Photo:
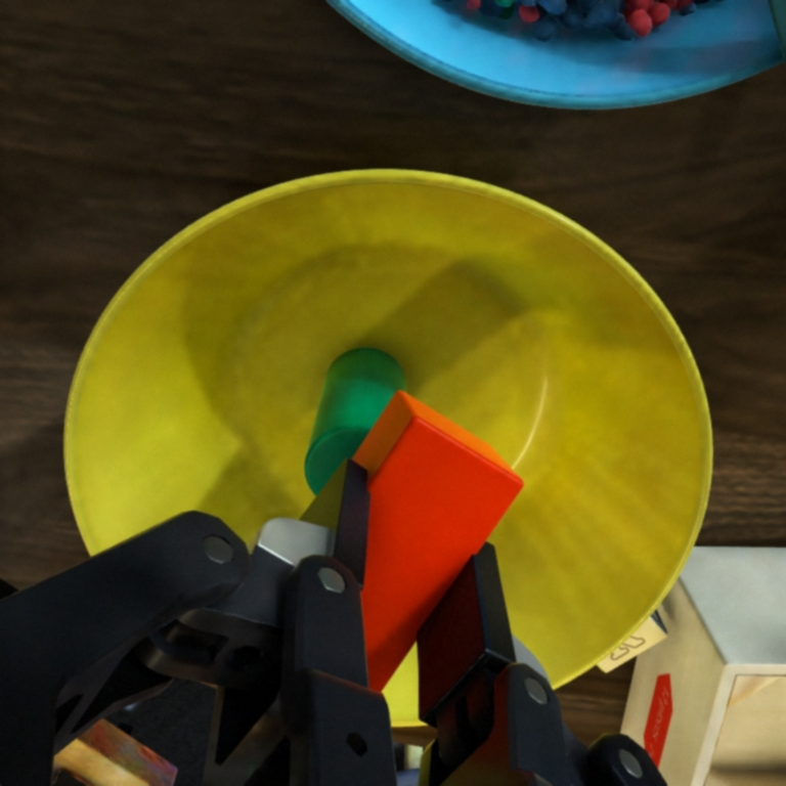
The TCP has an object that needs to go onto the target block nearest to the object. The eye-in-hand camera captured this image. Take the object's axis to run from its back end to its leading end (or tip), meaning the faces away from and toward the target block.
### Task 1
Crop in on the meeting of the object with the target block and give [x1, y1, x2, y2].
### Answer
[330, 360, 740, 770]
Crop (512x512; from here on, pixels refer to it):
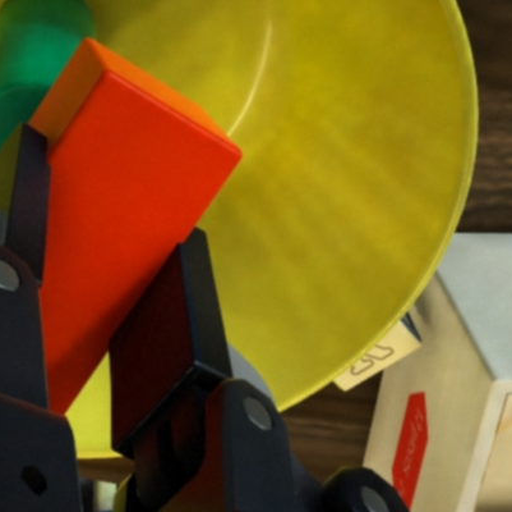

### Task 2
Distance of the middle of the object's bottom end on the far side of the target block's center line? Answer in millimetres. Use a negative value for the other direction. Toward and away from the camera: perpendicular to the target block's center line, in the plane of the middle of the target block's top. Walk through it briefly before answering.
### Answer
Leading end at [63, 192], target block at [33, 140]
Gap along the axis ≈ 15.6 mm
Pushed straight on, it lands at [64, 151]
Its miss has a component of 8.8 px farther from the camera
Scale that way ≈ 3.92 px/mm
Offset = 8.8 / 3.92 = 2.2 mm
Answer: 2.2

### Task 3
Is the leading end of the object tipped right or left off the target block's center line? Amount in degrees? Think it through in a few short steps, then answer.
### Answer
Leading end at [63, 192]
20 mm back along its center line: [74, 235]
If it were straight, that would be at [60, 256]
The difference has a component of 12.7 px right
At about 5.53 px/mm, that's 12.7 / 5.53 = 2.3 mm
Its back end leans asin(2.3 / 20) = 7° that way, so its leading end points left
Answer: Left, 7 degrees

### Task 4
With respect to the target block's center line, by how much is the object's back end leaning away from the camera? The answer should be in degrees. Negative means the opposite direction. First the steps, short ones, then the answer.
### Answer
Leading end at [63, 192]
20 mm back along its center line: [74, 235]
If it were straight, that would be at [60, 256]
The difference has a component of 20.3 px closer to the camera
At about 4.47 px/mm, that's 20.3 / 4.47 = 4.5 mm
Its back end leans asin(4.5 / 20) = 13° that way, so its leading end points farther from the camera
Answer: -13

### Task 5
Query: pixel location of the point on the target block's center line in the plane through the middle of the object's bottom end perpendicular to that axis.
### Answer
[28, 181]
